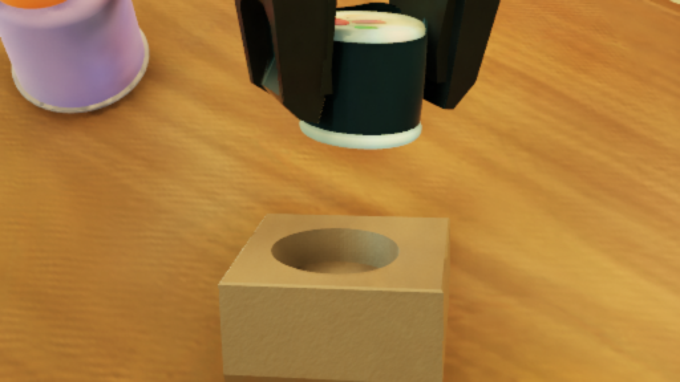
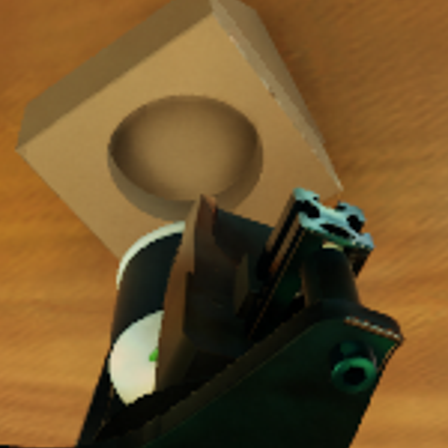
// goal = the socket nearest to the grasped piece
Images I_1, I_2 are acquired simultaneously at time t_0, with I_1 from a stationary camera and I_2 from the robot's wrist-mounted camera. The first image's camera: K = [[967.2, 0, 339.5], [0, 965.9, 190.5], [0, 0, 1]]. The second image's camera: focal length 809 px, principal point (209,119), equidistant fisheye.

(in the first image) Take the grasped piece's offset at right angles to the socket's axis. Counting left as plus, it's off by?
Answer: -7 mm
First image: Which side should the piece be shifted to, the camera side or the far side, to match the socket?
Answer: The camera side, 9 mm.
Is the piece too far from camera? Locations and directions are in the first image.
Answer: Yes
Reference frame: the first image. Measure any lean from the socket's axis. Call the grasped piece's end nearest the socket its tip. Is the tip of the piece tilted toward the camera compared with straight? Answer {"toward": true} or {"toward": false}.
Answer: {"toward": false}
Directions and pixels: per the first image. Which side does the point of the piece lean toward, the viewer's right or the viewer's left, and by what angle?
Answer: The viewer's left, 2°
